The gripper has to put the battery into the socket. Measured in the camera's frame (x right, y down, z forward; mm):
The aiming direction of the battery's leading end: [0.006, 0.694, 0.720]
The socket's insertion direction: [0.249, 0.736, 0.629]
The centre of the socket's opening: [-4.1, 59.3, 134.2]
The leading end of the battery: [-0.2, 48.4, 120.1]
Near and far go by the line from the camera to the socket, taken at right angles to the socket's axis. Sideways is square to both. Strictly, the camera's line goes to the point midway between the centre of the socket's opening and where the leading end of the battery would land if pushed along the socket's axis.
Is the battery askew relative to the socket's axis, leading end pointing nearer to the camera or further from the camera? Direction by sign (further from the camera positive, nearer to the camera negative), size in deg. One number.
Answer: 12
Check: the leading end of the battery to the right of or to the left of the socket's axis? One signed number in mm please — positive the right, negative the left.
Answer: 5.5
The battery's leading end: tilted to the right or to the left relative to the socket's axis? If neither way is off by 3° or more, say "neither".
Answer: left
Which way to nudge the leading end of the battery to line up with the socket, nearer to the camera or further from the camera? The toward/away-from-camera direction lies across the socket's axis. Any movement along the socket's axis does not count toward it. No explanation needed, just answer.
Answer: further
